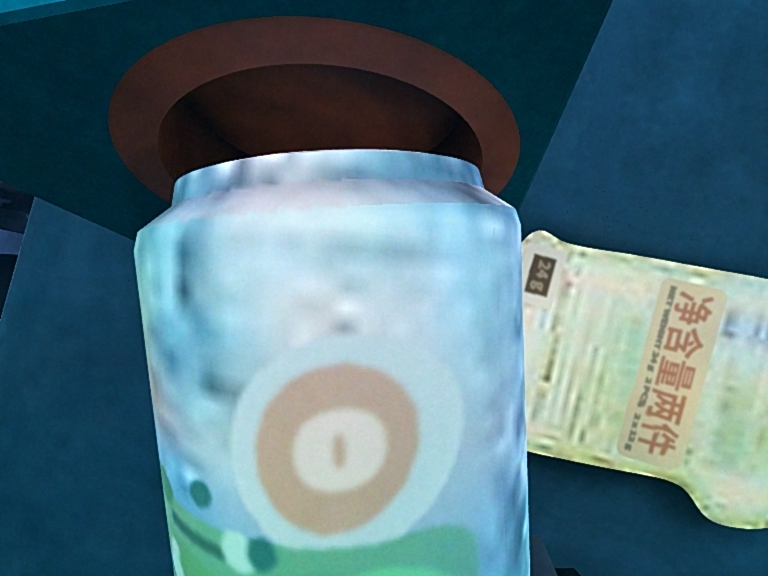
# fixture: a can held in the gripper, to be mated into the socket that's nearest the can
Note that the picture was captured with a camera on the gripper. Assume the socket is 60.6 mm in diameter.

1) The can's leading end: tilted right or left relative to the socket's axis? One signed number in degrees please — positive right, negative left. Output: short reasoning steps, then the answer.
Leading end at (334, 183)
50 mm back along its center line: (356, 484)
If it were straight, that would be at (333, 544)
The difference has a component of 27.5 px right
At about 6.82 px/mm, that's 27.5 / 6.82 = 4.0 mm
Its back end leans asin(4.0 / 50) = 5° that way, so its leading end points left
Final answer: -5

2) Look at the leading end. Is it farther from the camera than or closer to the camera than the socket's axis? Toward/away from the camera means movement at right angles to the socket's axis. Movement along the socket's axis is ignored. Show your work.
Leading end at (334, 183), socket at (329, 183)
Gap along the axis ≈ 9.1 mm
Pushed straight in, it lands at (334, 133)
Its miss has a component of 50.2 px closer to the camera
Scale that way ≈ 3.06 px/mm
Offset = 50.2 / 3.06 = 16.4 mm
Final answer: Closer

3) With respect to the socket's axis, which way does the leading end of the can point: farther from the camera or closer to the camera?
Closer

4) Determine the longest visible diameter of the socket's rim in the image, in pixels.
326 px

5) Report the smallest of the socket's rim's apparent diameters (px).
172 px

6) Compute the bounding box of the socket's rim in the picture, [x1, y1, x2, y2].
[157, 63, 482, 238]

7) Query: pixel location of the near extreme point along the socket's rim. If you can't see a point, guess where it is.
(329, 63)

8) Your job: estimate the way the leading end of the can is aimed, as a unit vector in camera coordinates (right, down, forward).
[-0.06, -0.99, -0.10]

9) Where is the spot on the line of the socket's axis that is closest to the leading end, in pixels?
(329, 225)
